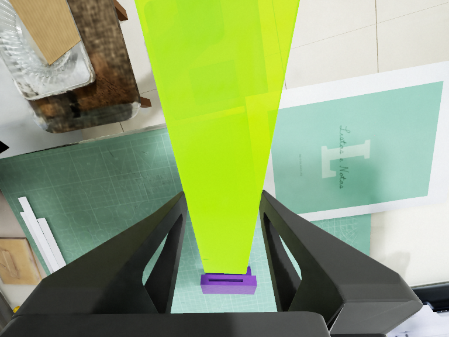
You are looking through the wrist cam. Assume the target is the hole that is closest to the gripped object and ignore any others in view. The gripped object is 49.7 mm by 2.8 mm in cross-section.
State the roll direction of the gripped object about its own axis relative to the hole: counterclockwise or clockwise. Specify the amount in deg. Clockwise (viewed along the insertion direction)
clockwise, 0.8°
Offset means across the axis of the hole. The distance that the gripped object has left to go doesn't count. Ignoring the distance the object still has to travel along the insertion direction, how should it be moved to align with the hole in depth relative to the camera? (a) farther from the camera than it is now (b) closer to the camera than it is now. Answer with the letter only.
a
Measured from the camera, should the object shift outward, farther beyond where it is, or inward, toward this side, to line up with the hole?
Outward
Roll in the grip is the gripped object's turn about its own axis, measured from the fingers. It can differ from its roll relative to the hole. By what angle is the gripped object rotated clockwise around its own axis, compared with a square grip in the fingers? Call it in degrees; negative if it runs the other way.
2.5
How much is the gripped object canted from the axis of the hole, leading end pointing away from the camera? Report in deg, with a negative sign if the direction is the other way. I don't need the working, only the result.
0.8
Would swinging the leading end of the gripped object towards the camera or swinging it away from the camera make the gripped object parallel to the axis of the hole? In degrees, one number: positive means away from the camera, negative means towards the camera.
-0.8
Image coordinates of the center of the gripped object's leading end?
[225, 272]
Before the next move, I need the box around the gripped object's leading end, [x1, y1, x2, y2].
[204, 270, 245, 274]
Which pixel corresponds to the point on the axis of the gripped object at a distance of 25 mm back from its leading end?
[225, 264]
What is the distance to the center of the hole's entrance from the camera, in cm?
30.0 cm
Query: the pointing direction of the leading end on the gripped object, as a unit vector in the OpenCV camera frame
[0.01, 0.74, 0.67]
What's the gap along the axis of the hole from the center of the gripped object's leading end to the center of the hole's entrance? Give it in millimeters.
Can't tell exactly at this size: about 38 to 69 mm. A closer look would settle it.
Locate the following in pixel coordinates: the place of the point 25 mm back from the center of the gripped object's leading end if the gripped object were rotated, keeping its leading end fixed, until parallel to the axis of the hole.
[225, 263]
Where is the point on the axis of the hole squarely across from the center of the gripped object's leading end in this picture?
[225, 265]
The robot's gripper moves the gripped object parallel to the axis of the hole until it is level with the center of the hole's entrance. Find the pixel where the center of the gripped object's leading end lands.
[225, 286]
